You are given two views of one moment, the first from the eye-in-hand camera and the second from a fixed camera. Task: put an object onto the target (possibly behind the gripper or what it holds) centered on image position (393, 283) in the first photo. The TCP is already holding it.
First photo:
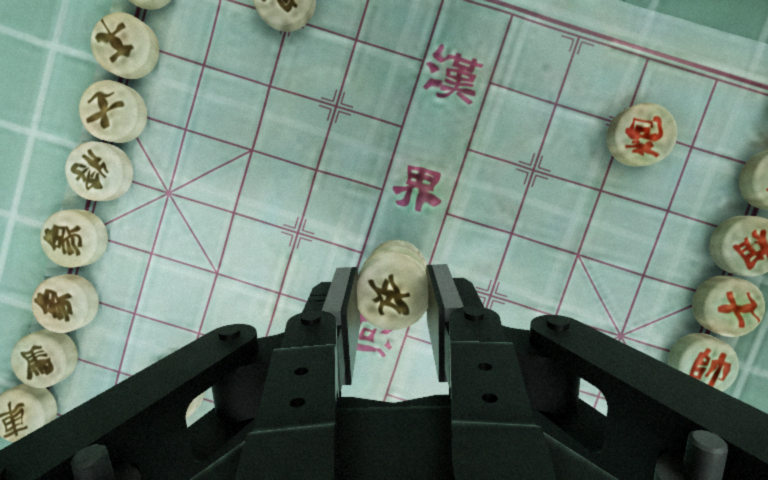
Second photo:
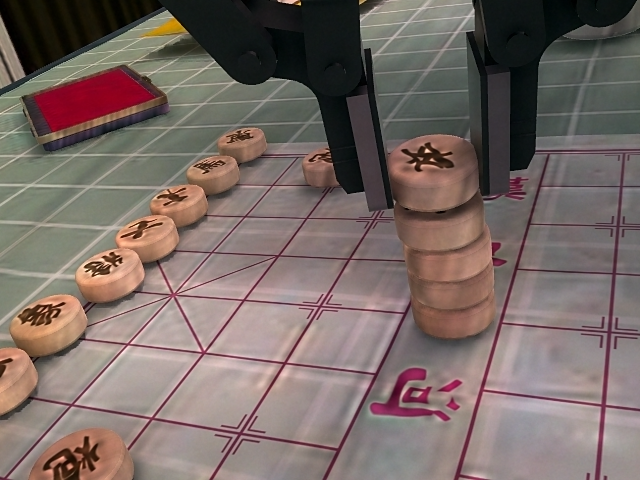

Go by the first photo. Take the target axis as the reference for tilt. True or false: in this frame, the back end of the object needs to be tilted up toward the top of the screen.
True

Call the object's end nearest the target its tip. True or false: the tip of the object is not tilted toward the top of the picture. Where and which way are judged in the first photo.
False
